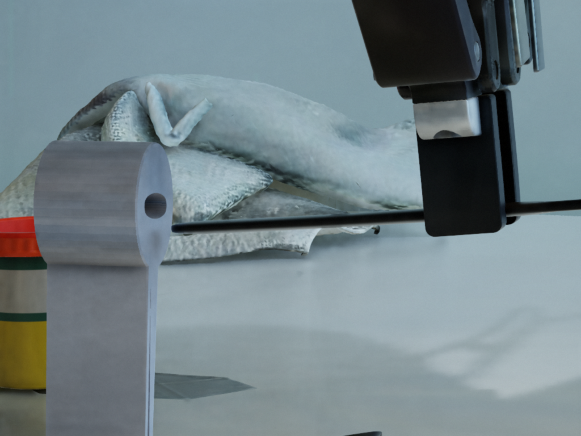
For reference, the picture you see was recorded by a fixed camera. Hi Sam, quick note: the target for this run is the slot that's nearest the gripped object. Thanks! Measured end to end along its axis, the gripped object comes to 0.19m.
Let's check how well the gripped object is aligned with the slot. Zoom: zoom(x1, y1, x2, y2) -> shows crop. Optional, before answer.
zoom(100, 80, 420, 400)
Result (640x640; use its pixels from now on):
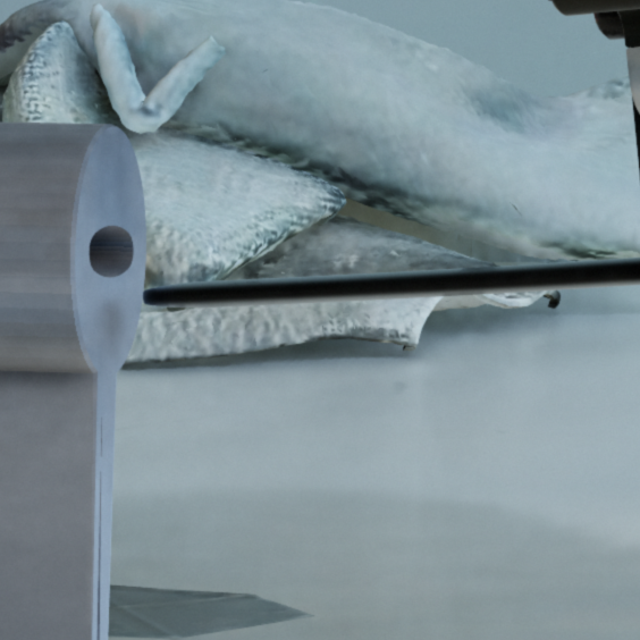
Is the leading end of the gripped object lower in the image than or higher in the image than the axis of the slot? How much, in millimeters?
6.6 mm lower
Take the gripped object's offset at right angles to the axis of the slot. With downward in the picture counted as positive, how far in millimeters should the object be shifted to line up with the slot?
-6.6 mm
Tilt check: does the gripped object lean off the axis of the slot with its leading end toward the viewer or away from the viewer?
away
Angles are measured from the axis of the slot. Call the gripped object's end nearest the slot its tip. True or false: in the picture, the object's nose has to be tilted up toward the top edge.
True
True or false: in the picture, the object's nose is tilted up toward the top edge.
False
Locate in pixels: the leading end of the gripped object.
(148, 297)
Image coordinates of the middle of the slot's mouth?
(111, 251)
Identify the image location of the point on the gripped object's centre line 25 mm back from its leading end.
(305, 287)
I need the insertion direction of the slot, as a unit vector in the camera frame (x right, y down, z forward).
[-0.98, -0.02, 0.22]
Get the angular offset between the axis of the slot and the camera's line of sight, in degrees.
74
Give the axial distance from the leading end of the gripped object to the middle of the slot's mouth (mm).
5.8
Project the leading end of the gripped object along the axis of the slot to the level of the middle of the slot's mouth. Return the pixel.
(110, 296)
